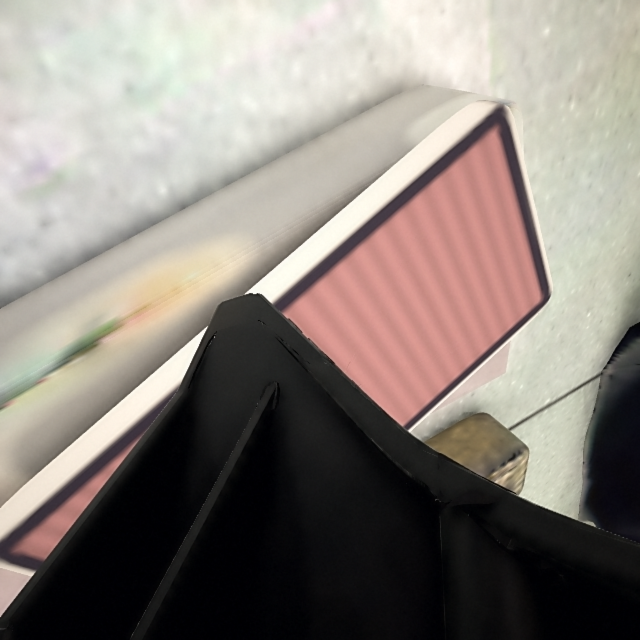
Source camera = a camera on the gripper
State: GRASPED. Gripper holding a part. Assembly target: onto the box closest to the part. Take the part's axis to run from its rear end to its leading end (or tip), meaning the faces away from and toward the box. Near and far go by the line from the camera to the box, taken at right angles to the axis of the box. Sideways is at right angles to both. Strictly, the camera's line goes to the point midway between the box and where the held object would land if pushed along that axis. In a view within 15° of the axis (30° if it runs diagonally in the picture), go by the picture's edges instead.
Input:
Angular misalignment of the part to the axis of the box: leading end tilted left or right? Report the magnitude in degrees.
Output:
0 degrees
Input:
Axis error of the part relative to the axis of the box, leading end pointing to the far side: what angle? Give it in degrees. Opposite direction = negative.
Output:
1
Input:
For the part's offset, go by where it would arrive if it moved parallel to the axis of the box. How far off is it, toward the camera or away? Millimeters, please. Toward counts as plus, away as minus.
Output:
-3.5 mm
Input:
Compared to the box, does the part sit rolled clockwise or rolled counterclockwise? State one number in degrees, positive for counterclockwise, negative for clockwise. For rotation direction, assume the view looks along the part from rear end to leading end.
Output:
12
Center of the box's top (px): (301, 362)
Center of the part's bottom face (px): (316, 384)
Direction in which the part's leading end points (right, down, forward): [-0.47, -0.47, 0.75]
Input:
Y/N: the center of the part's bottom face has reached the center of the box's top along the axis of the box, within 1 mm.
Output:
No
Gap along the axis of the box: 8.0 mm
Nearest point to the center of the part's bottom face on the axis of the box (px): (313, 376)
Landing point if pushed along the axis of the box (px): (304, 369)
